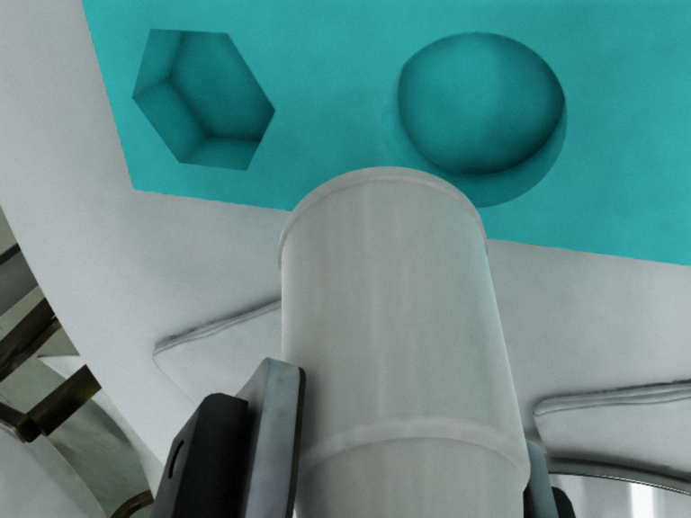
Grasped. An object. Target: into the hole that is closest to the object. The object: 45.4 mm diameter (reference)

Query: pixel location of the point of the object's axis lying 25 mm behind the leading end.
x=391, y=342

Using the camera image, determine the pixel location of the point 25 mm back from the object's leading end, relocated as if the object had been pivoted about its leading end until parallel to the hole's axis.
x=350, y=331

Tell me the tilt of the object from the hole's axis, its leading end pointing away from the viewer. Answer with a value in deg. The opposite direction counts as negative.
-1

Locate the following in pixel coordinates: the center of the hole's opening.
x=469, y=128

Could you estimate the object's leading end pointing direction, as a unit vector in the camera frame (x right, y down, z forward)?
[-0.02, -0.65, 0.76]

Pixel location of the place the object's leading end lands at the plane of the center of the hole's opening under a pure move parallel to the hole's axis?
x=415, y=173

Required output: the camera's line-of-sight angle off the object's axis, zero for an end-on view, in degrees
40°

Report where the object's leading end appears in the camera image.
x=381, y=255

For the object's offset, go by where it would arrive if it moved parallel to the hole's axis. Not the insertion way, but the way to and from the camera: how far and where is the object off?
17 mm too far from the camera

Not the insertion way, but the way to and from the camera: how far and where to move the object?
17 mm closer to the camera

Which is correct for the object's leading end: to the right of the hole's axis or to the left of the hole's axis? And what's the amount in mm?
Left, 9 mm

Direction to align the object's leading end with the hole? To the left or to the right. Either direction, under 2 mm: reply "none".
Right

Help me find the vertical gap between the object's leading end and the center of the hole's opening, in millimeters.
40 mm

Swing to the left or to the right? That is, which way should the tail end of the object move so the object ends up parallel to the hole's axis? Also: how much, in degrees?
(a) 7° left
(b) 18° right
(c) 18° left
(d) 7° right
c

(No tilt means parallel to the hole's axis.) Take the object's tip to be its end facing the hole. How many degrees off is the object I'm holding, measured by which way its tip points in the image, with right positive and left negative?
-18°
